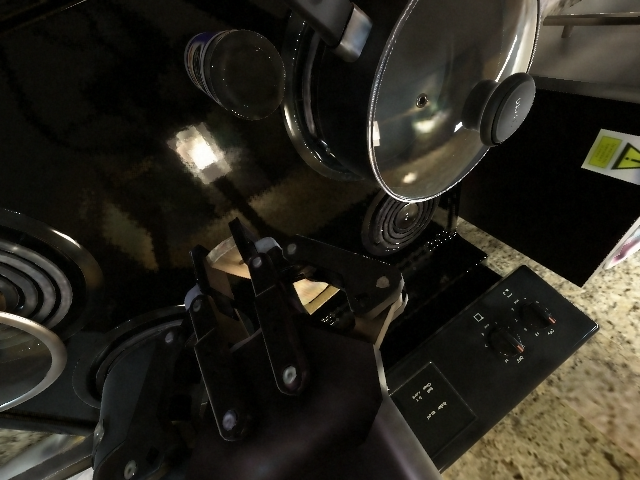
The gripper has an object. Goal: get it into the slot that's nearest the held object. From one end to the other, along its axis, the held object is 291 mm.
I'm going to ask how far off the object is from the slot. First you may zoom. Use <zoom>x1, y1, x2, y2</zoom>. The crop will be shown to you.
<zoom>240, 230, 340, 330</zoom>
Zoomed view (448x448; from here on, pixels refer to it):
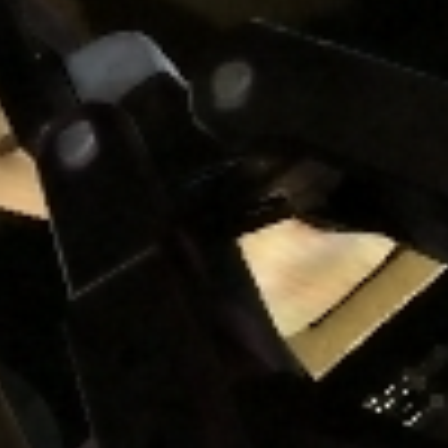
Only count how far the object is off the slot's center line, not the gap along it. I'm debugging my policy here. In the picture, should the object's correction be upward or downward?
Upward
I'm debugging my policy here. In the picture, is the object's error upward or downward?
Downward
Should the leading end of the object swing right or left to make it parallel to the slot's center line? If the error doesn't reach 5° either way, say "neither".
left
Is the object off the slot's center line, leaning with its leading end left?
no
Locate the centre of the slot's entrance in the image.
[355, 274]
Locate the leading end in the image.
[348, 285]
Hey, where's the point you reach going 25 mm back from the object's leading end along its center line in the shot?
[333, 278]
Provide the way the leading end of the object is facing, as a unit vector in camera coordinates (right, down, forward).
[0.20, 0.29, 0.94]
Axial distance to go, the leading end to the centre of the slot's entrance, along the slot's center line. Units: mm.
Can't tell exactly from nearly end-on: probably 0 to 24 mm. A side view would help.
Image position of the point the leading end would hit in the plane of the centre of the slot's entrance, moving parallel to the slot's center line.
[348, 287]
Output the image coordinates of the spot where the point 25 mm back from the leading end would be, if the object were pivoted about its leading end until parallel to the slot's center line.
[344, 278]
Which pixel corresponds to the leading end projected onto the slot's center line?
[355, 271]
